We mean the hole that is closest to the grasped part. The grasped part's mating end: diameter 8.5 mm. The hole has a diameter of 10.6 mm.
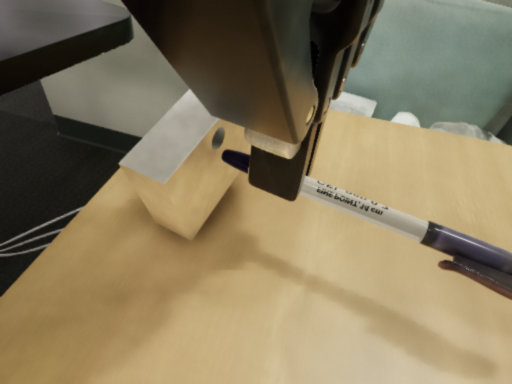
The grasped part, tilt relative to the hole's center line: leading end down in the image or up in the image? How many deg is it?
0 deg

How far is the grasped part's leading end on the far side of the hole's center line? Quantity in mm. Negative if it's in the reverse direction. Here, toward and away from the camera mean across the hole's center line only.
+3

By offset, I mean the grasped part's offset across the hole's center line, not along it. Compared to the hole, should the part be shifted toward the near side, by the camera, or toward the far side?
Toward the near side, 3 mm.
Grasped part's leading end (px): [223, 154]
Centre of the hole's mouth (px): [218, 138]
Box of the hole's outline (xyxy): [211, 127, 224, 149]
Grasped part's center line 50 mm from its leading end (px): [328, 195]
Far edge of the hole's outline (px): [223, 140]
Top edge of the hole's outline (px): [222, 127]
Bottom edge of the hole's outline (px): [214, 149]
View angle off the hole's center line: 63 deg
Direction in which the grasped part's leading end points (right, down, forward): [-0.88, -0.37, 0.28]
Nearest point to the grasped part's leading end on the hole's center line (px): [225, 141]
